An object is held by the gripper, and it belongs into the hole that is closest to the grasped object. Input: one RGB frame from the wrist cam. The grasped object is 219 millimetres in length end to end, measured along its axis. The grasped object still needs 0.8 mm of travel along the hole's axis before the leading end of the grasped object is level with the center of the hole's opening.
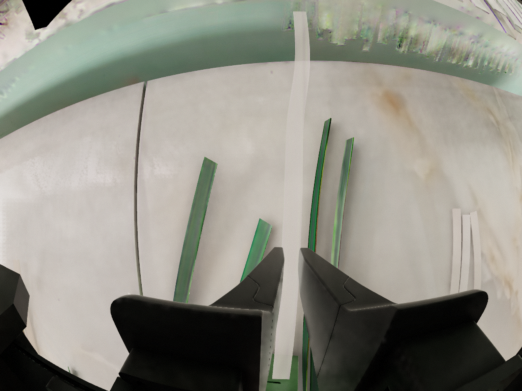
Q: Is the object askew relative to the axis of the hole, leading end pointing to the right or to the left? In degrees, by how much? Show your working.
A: Leading end at (280, 379)
50 mm back along its center line: (291, 292)
If it were straight, that would be at (289, 291)
The difference has a component of 1.6 px to the right
At about 2.15 px/mm, that's 1.6 / 2.15 = 0.7 mm
Its back end leans asin(0.7 / 50) = 1° that way, so its leading end points to the left
=> 1 degree left
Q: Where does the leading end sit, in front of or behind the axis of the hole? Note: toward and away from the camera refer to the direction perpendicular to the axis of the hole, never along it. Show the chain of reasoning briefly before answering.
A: Leading end at (280, 379), hole at (270, 381)
Gap along the axis ≈ 0.8 mm
Pushed straight in, it lands at (280, 380)
Its miss has a component of 2.5 px away from the viewer
Scale that way ≈ 1.02 px/mm
Offset = 2.5 / 1.02 = 2.5 mm
=> Behind
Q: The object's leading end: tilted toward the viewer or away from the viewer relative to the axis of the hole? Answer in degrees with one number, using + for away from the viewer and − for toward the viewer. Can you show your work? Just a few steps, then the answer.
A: If it were straight, the object would be seen about 56° from end-on
It's seen about 54° from end-on
Its back end leans 56 - 54 = 2° toward the viewer, so its leading end points away from the viewer
=> 2
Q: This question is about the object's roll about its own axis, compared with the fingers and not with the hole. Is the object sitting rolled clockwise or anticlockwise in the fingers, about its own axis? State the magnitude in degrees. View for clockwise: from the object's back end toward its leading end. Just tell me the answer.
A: 1 degree clockwise
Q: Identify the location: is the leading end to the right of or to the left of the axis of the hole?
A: Right
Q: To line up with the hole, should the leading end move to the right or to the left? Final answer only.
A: Left
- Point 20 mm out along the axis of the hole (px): (274, 350)
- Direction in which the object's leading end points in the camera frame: [-0.08, 0.99, -0.13]
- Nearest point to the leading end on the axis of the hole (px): (270, 380)
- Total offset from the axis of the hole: 5.5 mm
